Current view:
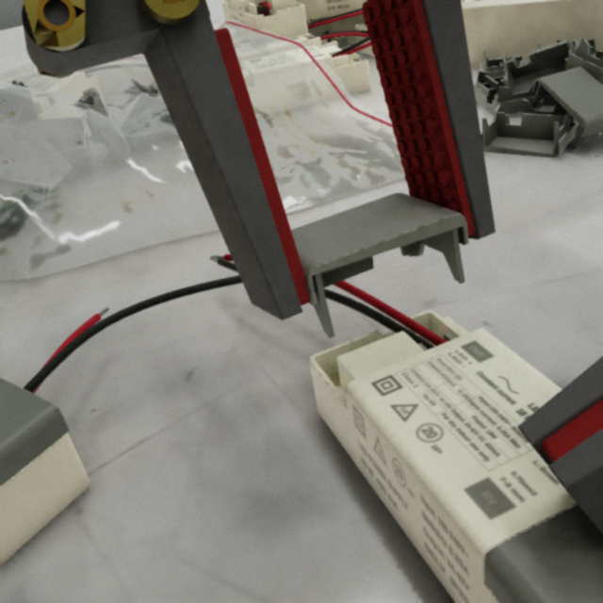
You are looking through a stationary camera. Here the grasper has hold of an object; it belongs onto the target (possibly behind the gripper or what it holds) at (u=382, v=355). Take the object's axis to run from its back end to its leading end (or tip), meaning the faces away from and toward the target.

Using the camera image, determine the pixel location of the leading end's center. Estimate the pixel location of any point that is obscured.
(375, 293)

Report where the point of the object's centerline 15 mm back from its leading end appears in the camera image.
(364, 235)

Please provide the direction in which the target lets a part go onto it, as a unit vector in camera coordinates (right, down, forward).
[0.15, 0.83, 0.54]

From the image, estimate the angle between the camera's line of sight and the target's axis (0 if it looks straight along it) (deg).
52 degrees

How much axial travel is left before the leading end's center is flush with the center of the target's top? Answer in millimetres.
18.2 mm

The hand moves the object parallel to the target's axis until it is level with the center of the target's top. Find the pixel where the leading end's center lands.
(381, 354)

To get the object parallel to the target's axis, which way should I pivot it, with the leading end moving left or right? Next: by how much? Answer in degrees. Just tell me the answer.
left, 3 degrees

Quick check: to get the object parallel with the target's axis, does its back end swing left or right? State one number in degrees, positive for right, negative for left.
3

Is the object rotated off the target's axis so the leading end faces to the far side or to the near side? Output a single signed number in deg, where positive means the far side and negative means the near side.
-7

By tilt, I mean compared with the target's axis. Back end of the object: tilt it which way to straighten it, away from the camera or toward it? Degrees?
Toward the camera, 7°

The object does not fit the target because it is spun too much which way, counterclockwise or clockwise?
counterclockwise

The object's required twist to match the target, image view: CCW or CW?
CW

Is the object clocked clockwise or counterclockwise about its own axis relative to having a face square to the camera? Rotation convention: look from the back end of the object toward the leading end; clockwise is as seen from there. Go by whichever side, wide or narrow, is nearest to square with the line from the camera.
counterclockwise
